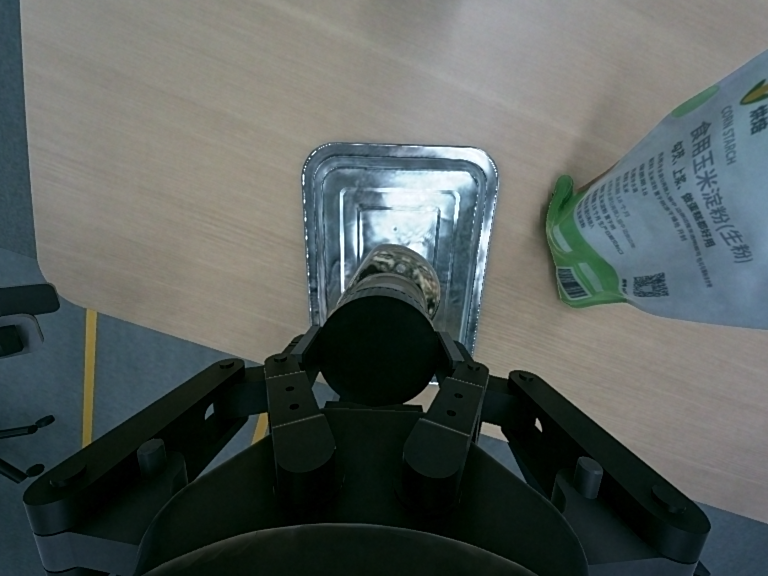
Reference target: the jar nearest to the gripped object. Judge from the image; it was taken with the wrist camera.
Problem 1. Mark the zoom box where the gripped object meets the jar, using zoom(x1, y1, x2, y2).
zoom(270, 220, 480, 430)
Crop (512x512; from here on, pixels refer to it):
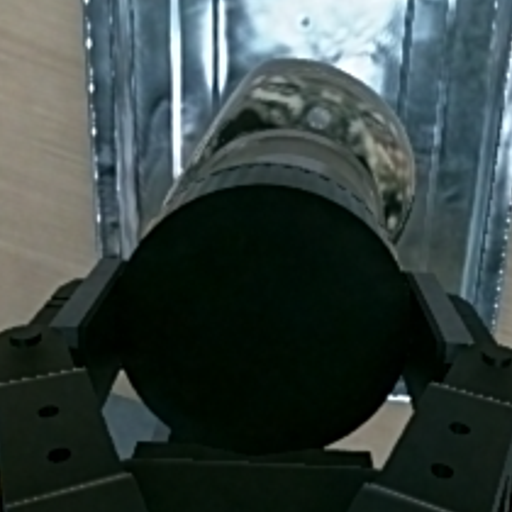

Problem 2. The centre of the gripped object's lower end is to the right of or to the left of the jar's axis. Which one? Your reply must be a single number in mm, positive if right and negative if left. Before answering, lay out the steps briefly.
Leading end at [266, 291], jar at [281, 246]
Gap along the axis ≈ 33.6 mm
Pushed straight on, it lands at [271, 234]
Its miss has a component of 11.4 px left
Scale that way ≈ 3.49 px/mm
Offset = 11.4 / 3.49 = 3.3 mm
Final answer: -3.3

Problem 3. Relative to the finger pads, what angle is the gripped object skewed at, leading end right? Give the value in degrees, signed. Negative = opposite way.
0

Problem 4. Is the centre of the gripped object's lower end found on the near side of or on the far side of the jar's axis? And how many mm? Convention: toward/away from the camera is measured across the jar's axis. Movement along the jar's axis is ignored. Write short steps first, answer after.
Leading end at [266, 291], jar at [281, 246]
Gap along the axis ≈ 33.6 mm
Pushed straight on, it lands at [271, 234]
Its miss has a component of 10.7 px to the near side
Scale that way ≈ 3.2 px/mm
Offset = 10.7 / 3.2 = 3.3 mm
Final answer: Near side, 3.3 mm

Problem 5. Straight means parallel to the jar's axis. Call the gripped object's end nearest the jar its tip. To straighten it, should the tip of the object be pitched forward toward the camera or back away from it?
The tip should be pitched forward toward the camera.

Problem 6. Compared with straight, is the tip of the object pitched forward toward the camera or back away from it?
The tip is pitched back away from the camera.

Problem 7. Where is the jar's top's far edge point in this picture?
[275, 330]

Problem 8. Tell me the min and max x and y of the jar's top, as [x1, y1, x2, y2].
[185, 153, 378, 330]

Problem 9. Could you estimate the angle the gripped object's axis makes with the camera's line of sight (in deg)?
24°

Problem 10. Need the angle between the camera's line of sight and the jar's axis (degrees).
25°

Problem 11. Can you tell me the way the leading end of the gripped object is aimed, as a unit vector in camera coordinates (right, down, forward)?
[0.01, -0.22, 0.97]

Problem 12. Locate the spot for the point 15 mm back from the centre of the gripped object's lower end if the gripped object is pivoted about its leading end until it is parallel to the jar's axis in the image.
[263, 325]
